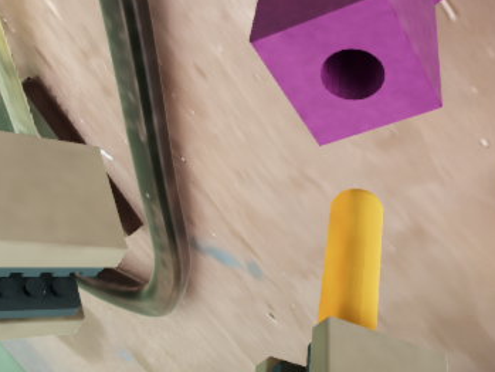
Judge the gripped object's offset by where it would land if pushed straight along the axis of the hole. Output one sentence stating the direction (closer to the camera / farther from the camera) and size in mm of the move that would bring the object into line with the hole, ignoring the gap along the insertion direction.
Move it 3.0 mm closer to the camera.
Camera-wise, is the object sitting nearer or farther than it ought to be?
farther
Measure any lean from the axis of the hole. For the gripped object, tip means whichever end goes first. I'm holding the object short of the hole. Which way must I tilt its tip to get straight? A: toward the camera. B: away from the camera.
B
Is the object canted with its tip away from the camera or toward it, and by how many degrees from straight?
Tip toward the camera, 5°
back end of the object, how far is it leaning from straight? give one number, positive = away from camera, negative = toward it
+5°
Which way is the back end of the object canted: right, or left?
It's canted left.
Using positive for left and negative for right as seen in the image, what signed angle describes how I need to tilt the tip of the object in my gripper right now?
2°
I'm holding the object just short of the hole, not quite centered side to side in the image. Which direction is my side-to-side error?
Rightward.
